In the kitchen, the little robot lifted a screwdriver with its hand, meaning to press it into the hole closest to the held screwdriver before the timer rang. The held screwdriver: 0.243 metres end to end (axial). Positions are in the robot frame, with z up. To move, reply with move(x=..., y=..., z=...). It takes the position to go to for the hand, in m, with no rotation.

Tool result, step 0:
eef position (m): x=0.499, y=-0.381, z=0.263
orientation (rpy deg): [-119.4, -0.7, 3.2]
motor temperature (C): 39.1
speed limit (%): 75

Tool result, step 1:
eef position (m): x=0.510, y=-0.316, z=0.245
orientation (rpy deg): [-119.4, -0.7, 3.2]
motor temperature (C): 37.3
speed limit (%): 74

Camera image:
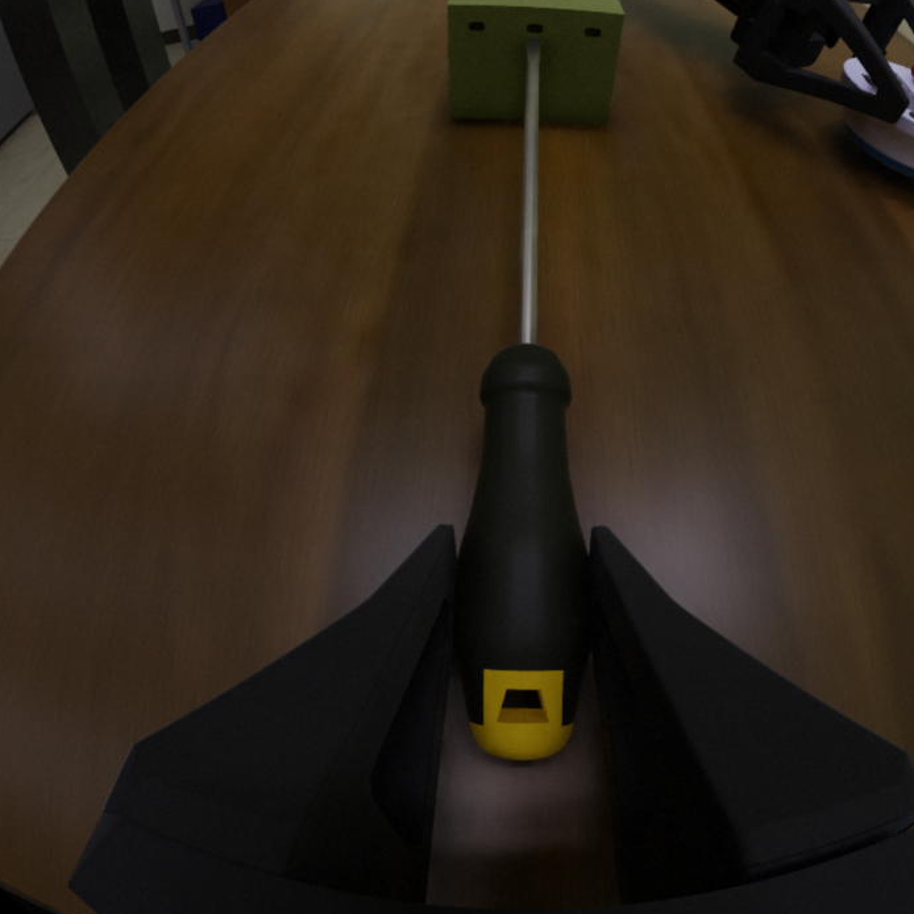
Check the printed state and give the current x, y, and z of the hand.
x=0.510, y=-0.316, z=0.245
